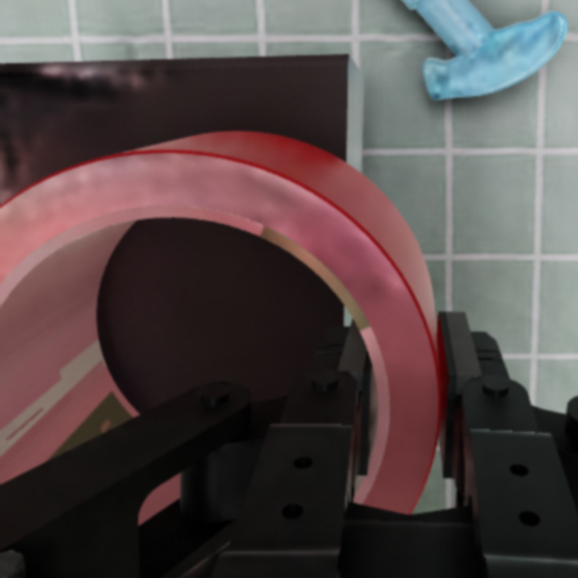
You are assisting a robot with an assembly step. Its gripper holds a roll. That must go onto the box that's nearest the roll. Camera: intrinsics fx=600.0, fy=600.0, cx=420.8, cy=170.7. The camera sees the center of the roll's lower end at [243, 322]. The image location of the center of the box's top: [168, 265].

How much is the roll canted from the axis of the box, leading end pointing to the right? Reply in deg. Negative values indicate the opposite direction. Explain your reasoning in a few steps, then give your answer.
Leading end at [243, 322]
30 mm back along its center line: [208, 377]
If it were straight, that would be at [203, 381]
The difference has a component of 5.8 px to the right
At about 4.41 px/mm, that's 5.8 / 4.41 = 1.3 mm
Its rear end leans asin(1.3 / 30) = 2° that way, so its leading end points to the left
Answer: -2

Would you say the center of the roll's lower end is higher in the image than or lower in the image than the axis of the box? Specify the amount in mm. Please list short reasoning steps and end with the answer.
Leading end at [243, 322], box at [168, 265]
Gap along the axis ≈ 4.6 mm
Pushed straight on, it lands at [248, 315]
Its miss has a component of 49.6 px toward the bottom of the picture
Scale that way ≈ 3.37 px/mm
Offset = 49.6 / 3.37 = 14.7 mm
Answer: lower, 14.7 mm

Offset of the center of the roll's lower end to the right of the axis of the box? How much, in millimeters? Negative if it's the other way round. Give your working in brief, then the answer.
Leading end at [243, 322], box at [168, 265]
Gap along the axis ≈ 4.6 mm
Pushed straight on, it lands at [248, 315]
Its miss has a component of 76.2 px to the right
Scale that way ≈ 3.55 px/mm
Offset = 76.2 / 3.55 = 21.5 mm
Answer: 21.5

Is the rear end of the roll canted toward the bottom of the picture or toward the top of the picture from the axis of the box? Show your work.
Leading end at [243, 322]
30 mm back along its center line: [208, 377]
If it were straight, that would be at [203, 381]
The difference has a component of 4.2 px toward the top of the picture
At about 4.06 px/mm, that's 4.2 / 4.06 = 1.0 mm
Its rear end leans asin(1.0 / 30) = 2° that way, so its leading end points toward the bottom of the picture
Answer: up

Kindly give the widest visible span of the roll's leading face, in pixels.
386 px

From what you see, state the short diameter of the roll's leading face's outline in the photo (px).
362 px

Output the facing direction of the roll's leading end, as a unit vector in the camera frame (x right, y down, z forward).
[-0.03, -0.16, 0.99]

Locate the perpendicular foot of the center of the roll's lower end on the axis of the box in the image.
[161, 271]

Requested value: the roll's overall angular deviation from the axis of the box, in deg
3 degrees
